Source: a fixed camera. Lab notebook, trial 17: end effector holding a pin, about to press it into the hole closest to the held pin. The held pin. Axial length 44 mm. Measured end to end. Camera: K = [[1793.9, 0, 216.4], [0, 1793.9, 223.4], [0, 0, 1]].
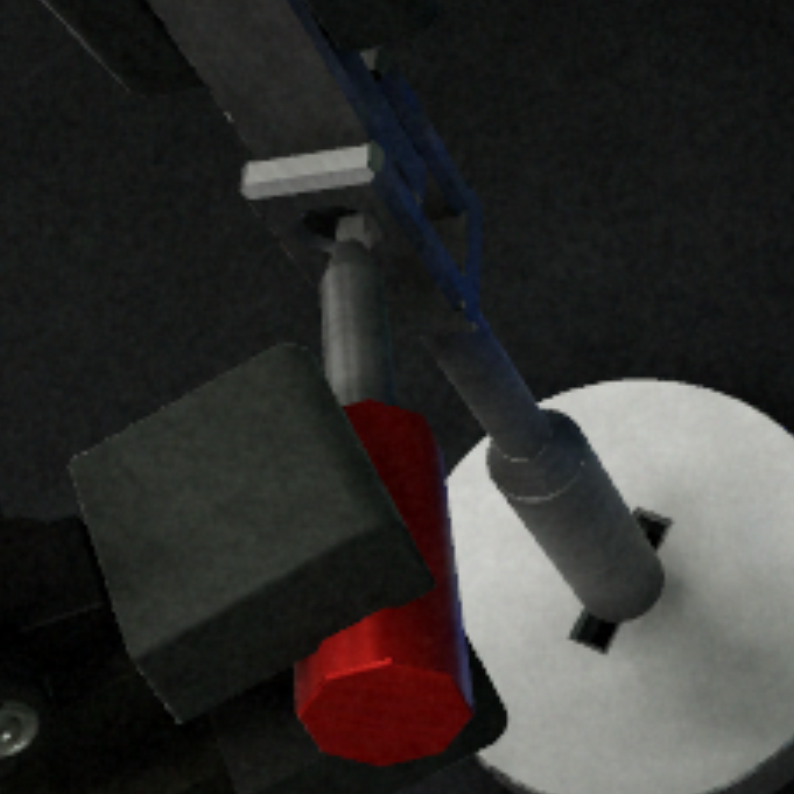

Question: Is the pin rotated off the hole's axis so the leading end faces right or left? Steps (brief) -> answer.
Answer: Leading end at (349, 249)
30 mm back along its center line: (372, 542)
If it were straight, that would be at (316, 614)
The difference has a component of 46.9 px right
At about 14.65 px/mm, that's 46.9 / 14.65 = 3.2 mm
Its back end leans asin(3.2 / 30) = 6° that way, so its leading end points left
Answer: Left

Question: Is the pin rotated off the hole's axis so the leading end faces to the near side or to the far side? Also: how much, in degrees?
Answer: 20° to the far side

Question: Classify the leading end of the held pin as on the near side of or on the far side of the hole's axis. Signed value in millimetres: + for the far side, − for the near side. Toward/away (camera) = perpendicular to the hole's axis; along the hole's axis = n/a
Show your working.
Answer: Leading end at (349, 249), hole at (337, 229)
Gap along the axis ≈ 2.4 mm
Pushed straight in, it lands at (352, 224)
Its miss has a component of 6.4 px to the near side
Scale that way ≈ 6.41 px/mm
Offset = 6.4 / 6.41 = 1.0 mm
Answer: -1.0
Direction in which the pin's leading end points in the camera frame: [0.01, -0.64, 0.77]
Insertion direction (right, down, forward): [0.12, -0.85, 0.51]
